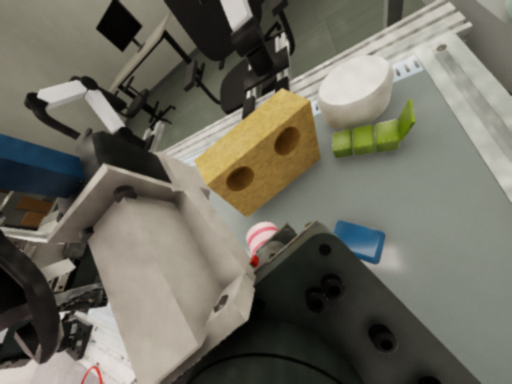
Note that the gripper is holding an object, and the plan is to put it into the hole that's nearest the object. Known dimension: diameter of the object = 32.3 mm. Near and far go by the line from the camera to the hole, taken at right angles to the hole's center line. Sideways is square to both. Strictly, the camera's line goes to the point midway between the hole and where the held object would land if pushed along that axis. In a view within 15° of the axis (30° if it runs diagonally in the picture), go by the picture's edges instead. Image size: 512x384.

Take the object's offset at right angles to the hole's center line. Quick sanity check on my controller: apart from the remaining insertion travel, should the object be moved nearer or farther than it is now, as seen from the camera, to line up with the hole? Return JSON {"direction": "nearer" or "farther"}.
{"direction": "nearer"}
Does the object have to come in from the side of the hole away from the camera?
Yes
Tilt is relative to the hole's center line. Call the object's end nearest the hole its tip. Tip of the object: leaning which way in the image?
Right
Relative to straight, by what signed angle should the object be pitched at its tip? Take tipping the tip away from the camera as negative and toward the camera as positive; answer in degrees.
+14°
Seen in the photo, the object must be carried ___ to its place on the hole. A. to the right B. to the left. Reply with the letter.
A
